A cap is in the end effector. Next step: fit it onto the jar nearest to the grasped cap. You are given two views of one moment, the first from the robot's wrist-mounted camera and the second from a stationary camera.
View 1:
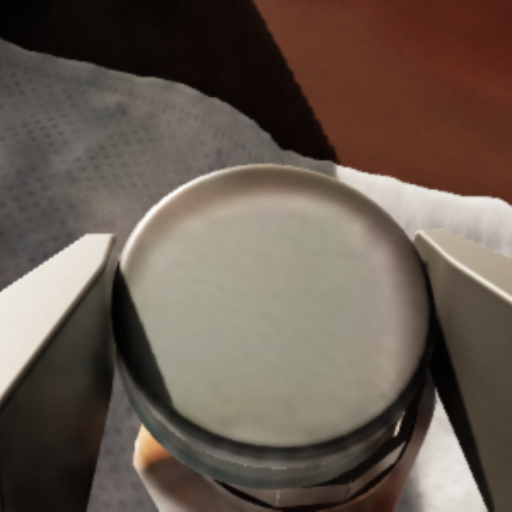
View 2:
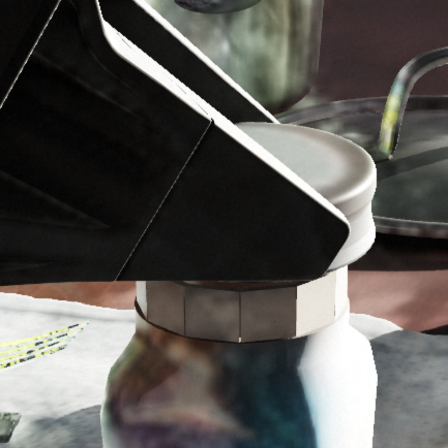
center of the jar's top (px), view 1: x=296, y=357
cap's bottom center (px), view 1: x=266, y=334
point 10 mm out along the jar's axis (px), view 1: x=300, y=326
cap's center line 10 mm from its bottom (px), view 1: x=273, y=302
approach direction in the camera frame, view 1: [0.02, 0.58, 0.81]
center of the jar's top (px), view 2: x=241, y=252
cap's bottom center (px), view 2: x=253, y=232
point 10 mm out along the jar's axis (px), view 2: x=241, y=196
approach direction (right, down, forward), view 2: [-0.01, 0.90, 0.43]
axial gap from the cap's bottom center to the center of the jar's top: 2.0 mm
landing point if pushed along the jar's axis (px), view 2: x=253, y=243
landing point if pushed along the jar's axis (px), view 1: x=266, y=340

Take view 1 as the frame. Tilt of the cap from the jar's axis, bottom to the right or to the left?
left

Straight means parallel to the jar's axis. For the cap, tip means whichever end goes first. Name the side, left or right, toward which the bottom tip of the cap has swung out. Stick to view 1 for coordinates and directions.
left

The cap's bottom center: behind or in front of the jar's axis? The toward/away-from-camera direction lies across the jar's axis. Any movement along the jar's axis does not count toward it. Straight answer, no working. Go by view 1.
behind

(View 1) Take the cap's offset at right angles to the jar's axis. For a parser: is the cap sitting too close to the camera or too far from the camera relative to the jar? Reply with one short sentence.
It is too far from the camera.
